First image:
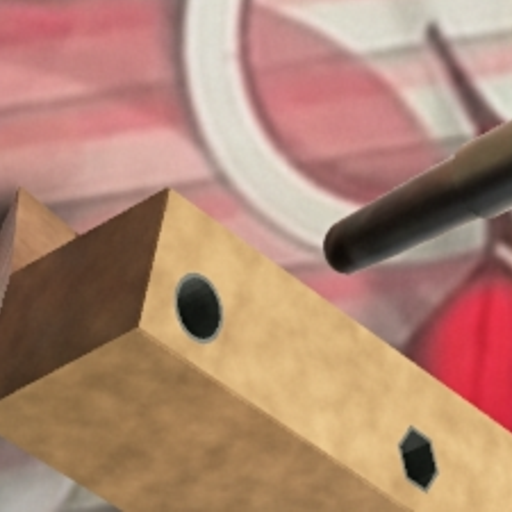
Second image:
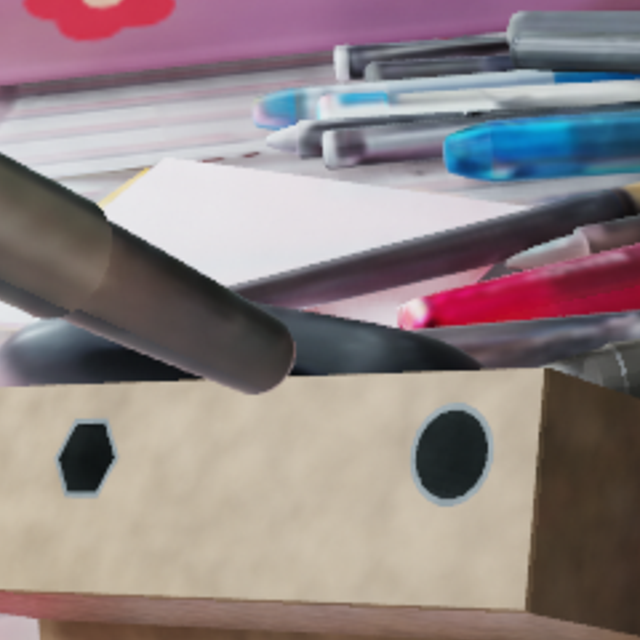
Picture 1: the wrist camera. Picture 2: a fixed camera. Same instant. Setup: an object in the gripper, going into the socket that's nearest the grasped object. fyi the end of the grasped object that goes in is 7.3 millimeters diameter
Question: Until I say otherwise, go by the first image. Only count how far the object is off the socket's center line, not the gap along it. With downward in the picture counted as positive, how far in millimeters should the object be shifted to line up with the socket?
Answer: -2 mm

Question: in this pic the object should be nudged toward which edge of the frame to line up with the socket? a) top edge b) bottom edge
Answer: a

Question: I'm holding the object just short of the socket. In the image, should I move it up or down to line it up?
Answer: up

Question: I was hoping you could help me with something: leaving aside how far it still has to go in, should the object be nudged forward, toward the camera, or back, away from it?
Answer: back

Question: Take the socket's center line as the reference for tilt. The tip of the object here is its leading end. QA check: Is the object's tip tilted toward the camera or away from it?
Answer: The tip is tilted 7° away from the camera.

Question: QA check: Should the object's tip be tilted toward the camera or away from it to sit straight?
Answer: The tip should be tilted 7° toward the camera.

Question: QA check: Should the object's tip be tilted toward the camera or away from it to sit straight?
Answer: The tip should be tilted 7° toward the camera.
